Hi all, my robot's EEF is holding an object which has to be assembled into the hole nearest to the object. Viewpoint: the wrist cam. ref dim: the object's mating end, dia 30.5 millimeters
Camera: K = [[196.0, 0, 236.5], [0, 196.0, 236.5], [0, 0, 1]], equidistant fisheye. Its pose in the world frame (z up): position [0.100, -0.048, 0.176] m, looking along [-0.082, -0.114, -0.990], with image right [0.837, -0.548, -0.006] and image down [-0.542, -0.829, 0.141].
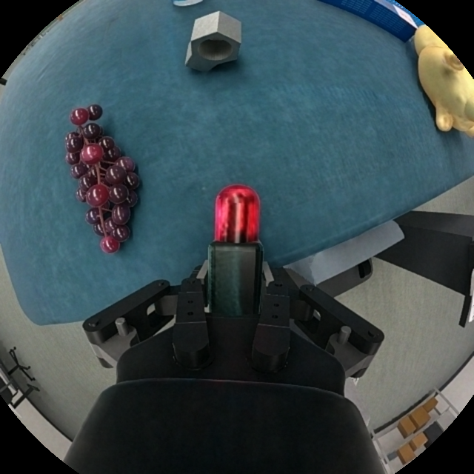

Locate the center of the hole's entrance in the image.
[215, 49]
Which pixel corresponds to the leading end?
[238, 185]
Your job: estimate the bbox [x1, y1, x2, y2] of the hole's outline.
[197, 38, 232, 60]
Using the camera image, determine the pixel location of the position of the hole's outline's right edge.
[232, 50]
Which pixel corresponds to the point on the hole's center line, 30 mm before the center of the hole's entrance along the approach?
[213, 71]
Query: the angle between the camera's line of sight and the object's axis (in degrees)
82.0
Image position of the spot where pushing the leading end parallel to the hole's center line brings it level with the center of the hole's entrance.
[239, 47]
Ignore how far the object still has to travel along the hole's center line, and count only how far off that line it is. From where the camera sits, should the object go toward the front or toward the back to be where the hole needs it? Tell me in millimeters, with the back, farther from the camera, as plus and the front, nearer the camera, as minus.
+4.7 mm
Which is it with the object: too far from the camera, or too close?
Too close to the camera, 4.7 mm.
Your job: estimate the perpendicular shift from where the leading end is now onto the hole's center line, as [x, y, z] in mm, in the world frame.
[-18.3, 12.3, -3.0]
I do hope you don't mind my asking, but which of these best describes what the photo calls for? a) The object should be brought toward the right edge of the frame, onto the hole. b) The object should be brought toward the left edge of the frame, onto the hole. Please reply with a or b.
b
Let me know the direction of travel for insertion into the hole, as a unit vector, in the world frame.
[0.56, 0.83, 0.00]
